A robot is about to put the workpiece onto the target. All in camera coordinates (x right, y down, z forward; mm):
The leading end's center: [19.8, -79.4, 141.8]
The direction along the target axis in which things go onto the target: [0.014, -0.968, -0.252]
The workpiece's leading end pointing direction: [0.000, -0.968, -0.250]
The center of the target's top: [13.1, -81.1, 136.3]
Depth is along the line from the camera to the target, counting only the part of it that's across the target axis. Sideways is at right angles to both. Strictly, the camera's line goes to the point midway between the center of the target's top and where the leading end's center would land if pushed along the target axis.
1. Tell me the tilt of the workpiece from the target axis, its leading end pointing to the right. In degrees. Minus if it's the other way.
-1

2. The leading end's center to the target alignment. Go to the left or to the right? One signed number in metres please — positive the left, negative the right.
0.0063

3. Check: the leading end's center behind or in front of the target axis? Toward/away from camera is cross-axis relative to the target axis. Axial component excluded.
behind
